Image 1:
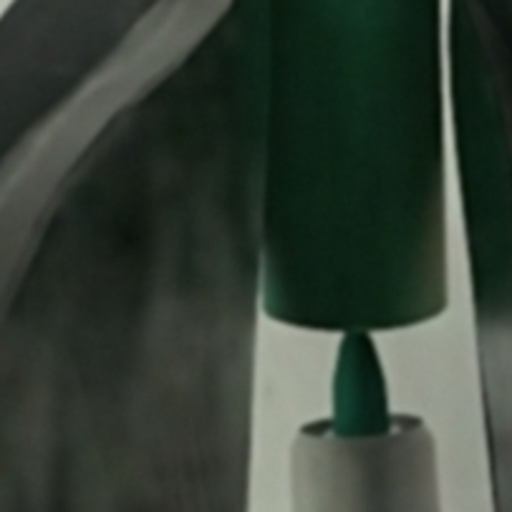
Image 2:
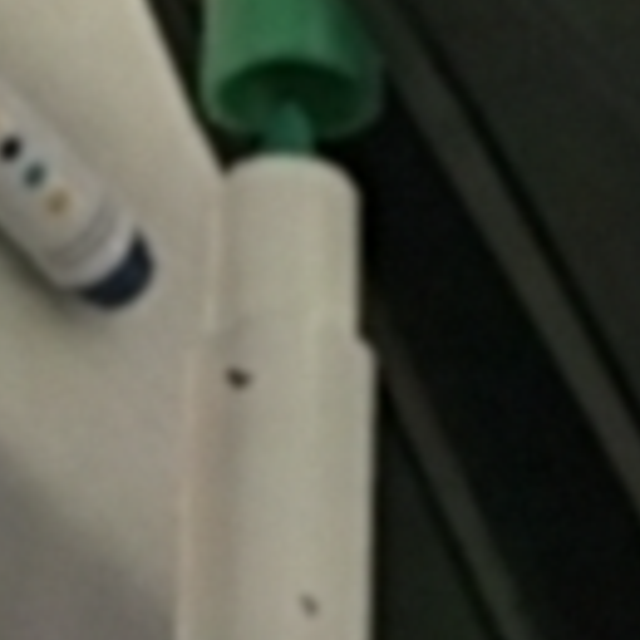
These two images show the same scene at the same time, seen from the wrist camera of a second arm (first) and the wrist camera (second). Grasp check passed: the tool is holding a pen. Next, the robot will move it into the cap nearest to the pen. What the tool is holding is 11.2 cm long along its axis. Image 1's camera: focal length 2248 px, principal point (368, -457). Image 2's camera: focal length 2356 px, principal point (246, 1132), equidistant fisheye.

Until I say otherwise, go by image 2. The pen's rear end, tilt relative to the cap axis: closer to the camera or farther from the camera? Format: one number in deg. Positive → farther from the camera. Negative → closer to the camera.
3.2

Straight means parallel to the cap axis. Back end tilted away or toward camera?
away

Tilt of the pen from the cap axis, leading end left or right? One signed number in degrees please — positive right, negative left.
-0.8
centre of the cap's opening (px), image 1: (355, 315)
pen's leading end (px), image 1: (355, 325)
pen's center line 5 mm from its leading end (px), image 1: (360, 407)
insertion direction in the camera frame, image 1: [-0.02, -0.99, 0.16]
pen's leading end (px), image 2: (288, 105)
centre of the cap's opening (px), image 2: (290, 98)
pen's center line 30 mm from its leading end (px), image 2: (276, 515)
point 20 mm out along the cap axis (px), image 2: (279, 356)
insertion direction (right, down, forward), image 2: [0.04, -0.99, 0.12]
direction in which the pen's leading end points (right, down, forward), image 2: [0.03, -1.00, 0.06]
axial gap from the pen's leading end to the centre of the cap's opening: 0.7 mm
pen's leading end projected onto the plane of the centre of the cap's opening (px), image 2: (288, 97)
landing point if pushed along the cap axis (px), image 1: (355, 314)

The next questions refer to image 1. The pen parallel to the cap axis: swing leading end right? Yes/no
yes

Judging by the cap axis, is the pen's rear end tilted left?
no
